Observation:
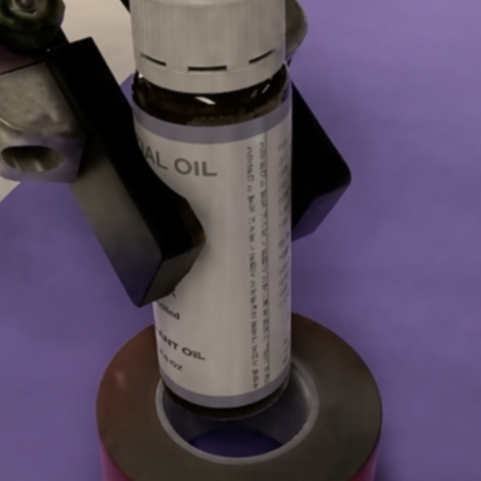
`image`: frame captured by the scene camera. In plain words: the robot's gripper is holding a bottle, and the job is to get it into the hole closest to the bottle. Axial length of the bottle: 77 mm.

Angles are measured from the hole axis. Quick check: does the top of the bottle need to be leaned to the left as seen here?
No.

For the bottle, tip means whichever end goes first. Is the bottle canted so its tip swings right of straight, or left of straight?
Right

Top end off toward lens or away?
away

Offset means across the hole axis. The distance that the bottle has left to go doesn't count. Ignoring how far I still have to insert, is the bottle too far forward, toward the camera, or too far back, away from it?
It's too far back.

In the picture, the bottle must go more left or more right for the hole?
More right
